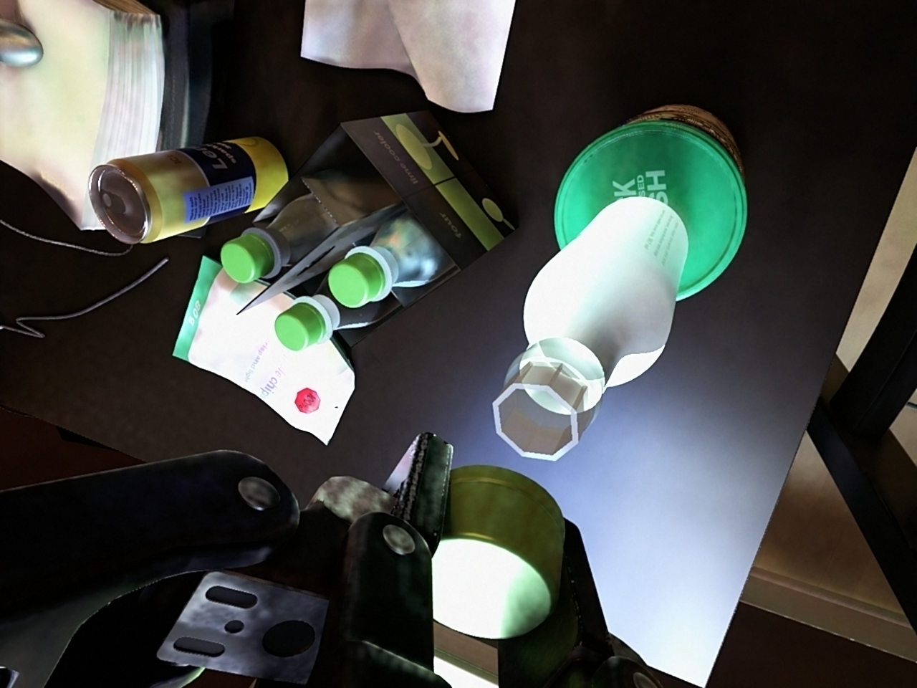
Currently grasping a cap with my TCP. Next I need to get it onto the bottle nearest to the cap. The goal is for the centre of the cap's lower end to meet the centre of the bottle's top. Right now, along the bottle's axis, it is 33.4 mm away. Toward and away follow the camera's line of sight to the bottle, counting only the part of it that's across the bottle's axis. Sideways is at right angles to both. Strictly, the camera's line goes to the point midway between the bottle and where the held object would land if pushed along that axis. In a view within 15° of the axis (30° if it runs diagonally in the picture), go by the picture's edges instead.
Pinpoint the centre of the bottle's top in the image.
[534, 422]
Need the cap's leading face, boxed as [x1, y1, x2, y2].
[423, 464, 565, 567]
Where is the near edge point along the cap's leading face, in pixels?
[519, 472]
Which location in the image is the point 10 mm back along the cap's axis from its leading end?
[482, 561]
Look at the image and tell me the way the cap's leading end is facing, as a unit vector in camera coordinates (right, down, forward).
[0.22, -0.50, 0.84]
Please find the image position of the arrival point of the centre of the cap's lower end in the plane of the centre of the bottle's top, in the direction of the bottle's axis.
[543, 426]
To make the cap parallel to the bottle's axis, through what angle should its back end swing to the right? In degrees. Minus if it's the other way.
-12
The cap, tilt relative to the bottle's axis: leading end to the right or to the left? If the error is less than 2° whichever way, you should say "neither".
Left
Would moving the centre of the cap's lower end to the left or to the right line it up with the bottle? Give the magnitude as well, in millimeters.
Left, 2 mm
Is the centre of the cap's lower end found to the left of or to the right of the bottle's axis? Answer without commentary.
Right
